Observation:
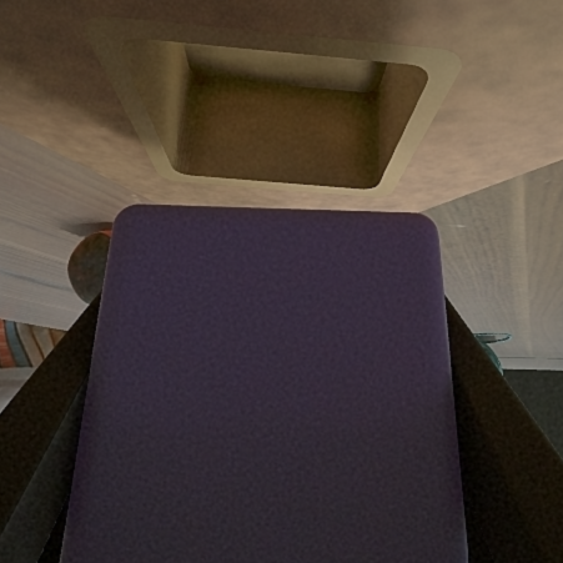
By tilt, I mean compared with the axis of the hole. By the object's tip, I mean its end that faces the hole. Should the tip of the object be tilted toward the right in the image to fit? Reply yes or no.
yes

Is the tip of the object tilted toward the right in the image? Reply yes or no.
no

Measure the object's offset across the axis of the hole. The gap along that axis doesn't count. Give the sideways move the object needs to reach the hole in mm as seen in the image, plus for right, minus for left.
-2.1 mm

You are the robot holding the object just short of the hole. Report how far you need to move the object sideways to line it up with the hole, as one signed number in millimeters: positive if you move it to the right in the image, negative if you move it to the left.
-2.1 mm

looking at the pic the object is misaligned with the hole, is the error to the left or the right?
to the right

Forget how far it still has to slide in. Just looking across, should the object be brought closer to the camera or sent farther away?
closer

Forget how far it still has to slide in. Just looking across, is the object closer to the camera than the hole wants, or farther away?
farther away
